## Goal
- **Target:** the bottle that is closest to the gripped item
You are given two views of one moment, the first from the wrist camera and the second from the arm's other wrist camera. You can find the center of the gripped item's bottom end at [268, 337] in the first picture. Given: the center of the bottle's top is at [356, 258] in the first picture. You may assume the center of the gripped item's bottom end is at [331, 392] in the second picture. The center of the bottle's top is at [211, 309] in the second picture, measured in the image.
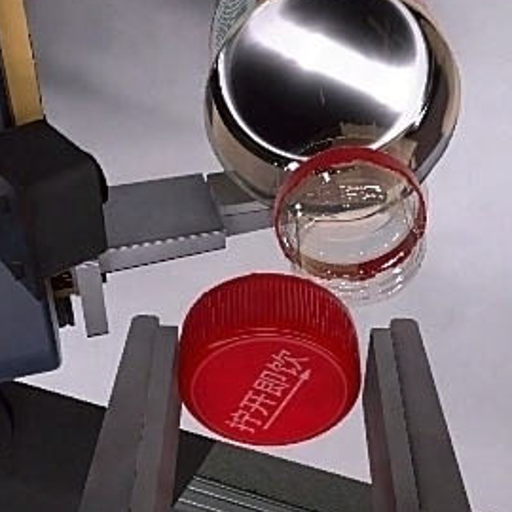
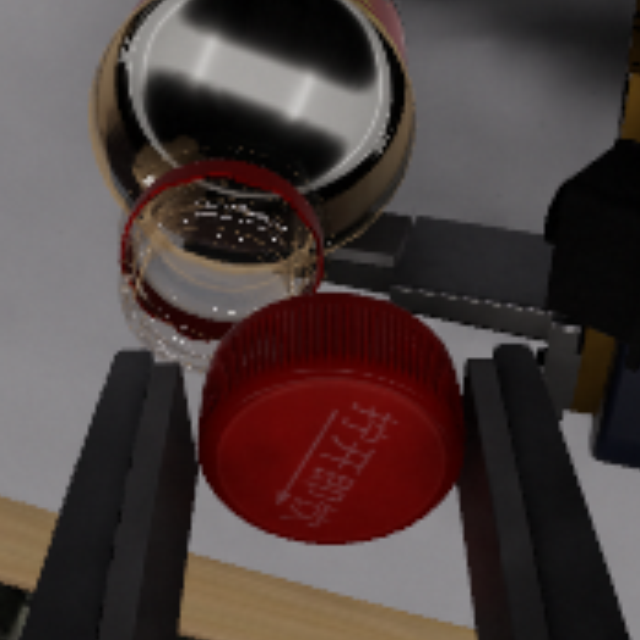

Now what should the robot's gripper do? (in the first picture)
Move the gripped item 16.9 mm right. Then slide it straight on.
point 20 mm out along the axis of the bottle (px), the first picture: [368, 332]
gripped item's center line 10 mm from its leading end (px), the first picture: [269, 381]
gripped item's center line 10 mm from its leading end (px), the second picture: [331, 451]
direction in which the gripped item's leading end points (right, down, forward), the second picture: [-0.01, -0.67, 0.75]
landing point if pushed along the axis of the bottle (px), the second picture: [333, 297]
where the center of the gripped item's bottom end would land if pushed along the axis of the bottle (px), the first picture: [266, 266]
